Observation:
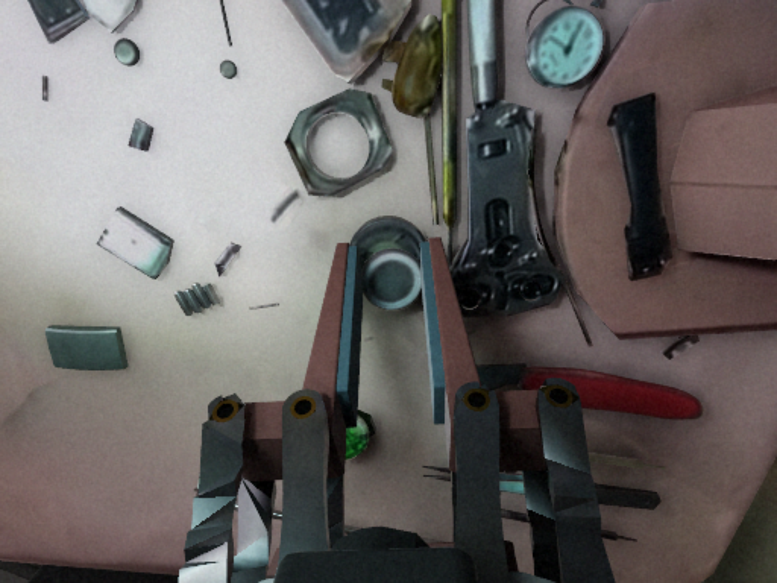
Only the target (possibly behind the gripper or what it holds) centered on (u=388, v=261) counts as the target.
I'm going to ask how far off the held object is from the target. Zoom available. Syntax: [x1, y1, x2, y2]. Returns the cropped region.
[300, 170, 470, 340]
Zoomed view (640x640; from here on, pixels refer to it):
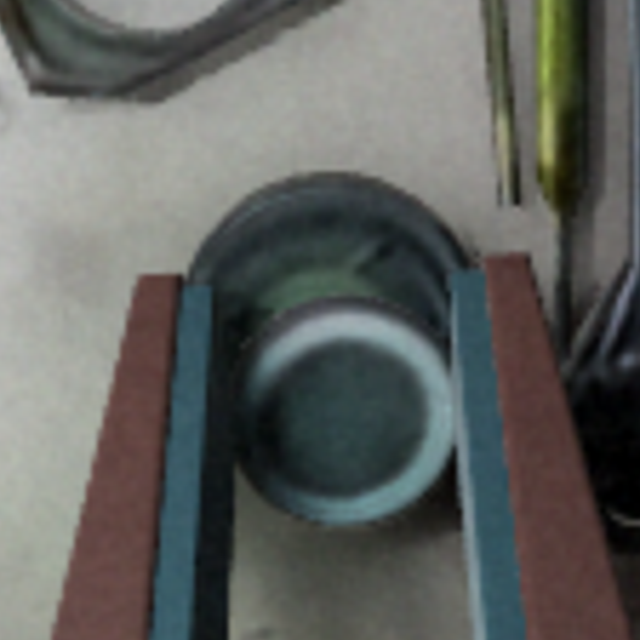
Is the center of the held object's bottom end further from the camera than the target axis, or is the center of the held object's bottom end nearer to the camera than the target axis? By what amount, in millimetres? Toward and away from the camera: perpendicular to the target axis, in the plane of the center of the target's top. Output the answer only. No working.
5 mm further
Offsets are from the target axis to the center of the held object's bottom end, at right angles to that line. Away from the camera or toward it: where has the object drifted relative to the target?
Away from it
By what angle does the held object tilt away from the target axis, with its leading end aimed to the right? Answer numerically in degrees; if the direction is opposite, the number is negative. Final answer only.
0.6
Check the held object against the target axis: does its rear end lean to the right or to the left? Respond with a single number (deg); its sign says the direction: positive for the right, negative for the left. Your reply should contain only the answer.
-0.6
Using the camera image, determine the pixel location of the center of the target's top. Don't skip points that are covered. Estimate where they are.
[329, 344]
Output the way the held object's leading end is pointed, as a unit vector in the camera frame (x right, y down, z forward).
[0.02, -0.29, 0.96]
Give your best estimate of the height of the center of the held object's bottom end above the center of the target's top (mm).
7
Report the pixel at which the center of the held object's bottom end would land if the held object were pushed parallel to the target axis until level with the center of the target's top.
[345, 389]
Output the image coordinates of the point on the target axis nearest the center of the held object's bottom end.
[328, 363]
